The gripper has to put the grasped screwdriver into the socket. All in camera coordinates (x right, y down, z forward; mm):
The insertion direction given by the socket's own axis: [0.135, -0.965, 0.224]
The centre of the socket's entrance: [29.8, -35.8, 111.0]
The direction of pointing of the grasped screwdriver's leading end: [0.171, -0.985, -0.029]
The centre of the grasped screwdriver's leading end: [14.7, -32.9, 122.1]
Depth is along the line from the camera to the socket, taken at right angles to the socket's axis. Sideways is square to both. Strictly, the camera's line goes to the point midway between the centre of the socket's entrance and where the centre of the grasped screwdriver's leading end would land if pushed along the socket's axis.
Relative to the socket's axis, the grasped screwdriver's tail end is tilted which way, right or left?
Left
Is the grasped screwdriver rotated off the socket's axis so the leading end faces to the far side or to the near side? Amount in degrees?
Near side, 14 degrees
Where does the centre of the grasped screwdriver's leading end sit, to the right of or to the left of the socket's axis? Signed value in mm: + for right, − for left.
-16.3
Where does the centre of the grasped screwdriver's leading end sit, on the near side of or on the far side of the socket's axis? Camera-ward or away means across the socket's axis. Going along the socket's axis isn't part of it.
Far side
